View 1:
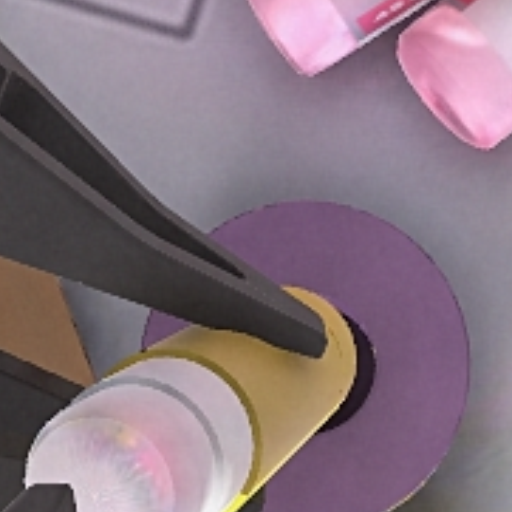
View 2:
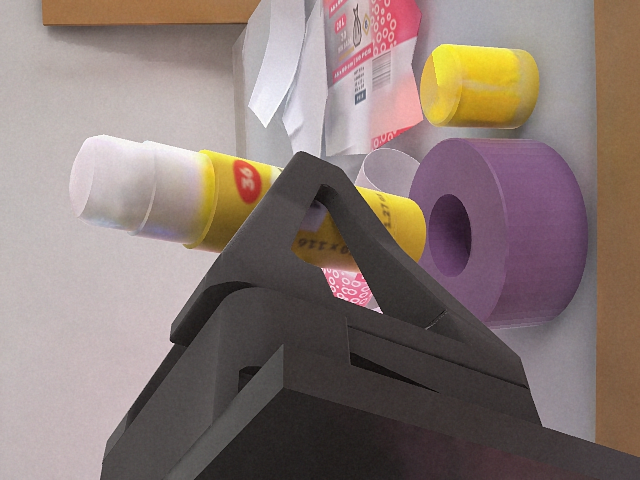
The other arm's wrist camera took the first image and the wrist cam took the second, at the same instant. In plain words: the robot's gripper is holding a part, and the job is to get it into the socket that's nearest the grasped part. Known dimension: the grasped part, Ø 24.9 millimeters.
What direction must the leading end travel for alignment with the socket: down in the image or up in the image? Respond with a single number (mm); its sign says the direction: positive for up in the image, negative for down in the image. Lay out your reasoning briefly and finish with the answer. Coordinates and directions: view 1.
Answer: Leading end at [287, 356], socket at [304, 362]
Gap along the axis ≈ 18.5 mm
Pushed straight in, it lands at [294, 367]
Its miss has a component of 4.6 px down in the image
Scale that way ≈ 5.38 px/mm
Offset = 4.6 / 5.38 = 0.9 mm
So: 0.9
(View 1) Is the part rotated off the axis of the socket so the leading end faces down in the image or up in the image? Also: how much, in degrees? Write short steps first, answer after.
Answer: Leading end at [287, 356]
50 mm back along its center line: [208, 414]
If it were straight, that would be at [263, 317]
The difference has a component of 95.4 px down in the image
At about 7.0 px/mm, that's 95.4 / 7.0 = 13.6 mm
Its back end leans asin(13.6 / 50) = 16° that way, so its leading end points up in the image
So: Up, 16°
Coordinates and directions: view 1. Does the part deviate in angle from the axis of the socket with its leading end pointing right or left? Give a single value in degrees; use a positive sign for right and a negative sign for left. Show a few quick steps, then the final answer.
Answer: Leading end at [287, 356]
50 mm back along its center line: [208, 414]
If it were straight, that would be at [263, 317]
The difference has a component of 55.8 px left
At about 6.96 px/mm, that's 55.8 / 6.96 = 8.0 mm
Its back end leans asin(8.0 / 50) = 9° that way, so its leading end points right
So: 9
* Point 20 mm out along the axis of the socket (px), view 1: [297, 350]
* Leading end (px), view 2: [399, 238]
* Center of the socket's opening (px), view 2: [448, 235]
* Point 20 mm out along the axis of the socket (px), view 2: [391, 238]
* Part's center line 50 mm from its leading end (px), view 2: [257, 210]
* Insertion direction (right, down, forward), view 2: [0.94, -0.04, 0.33]
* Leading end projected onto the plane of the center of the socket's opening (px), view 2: [452, 235]
